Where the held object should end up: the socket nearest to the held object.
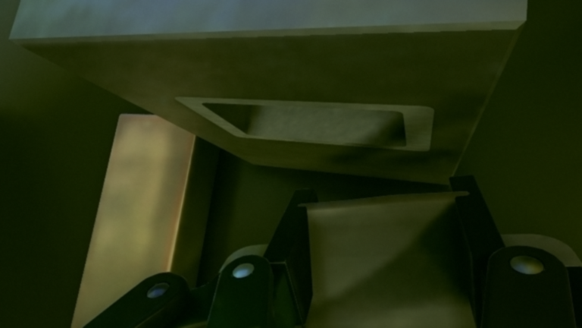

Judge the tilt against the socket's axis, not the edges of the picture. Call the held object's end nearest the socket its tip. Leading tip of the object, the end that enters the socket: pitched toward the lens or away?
Toward the lens
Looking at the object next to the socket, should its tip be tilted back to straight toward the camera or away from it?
Its tip should be tilted back away from the camera.
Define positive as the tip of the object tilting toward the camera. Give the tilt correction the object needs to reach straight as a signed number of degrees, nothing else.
-3
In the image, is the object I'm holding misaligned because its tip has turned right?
No
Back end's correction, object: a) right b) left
b
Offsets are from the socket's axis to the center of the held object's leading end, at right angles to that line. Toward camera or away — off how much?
13.7 mm away from the camera.
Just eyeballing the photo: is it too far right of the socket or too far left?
It's too far right.
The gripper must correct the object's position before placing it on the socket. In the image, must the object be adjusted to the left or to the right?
To the left
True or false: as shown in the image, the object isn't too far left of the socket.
True
